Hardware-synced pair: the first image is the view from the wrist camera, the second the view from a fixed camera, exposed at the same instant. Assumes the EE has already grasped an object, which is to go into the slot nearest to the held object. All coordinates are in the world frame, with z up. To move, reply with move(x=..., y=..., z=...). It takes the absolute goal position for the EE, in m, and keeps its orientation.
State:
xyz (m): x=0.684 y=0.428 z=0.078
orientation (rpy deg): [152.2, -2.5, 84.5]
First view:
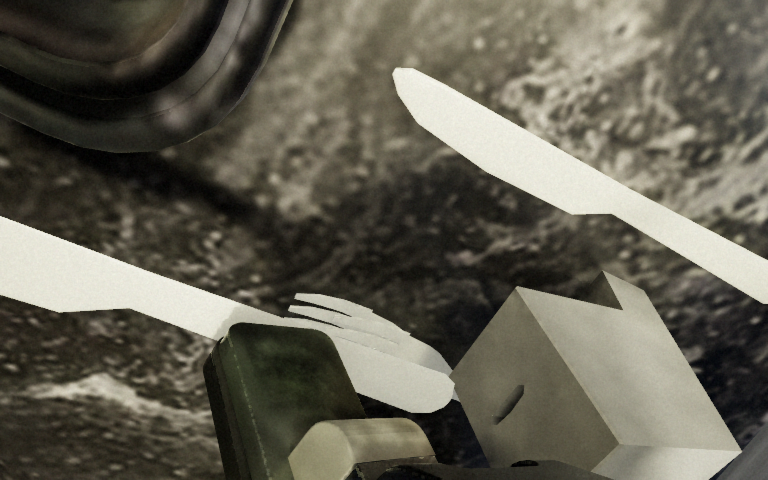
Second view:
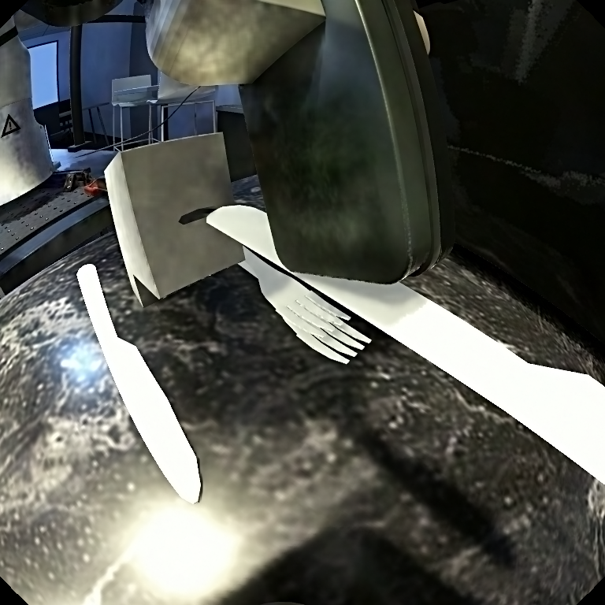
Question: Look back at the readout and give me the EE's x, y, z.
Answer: x=0.684 y=0.428 z=0.078
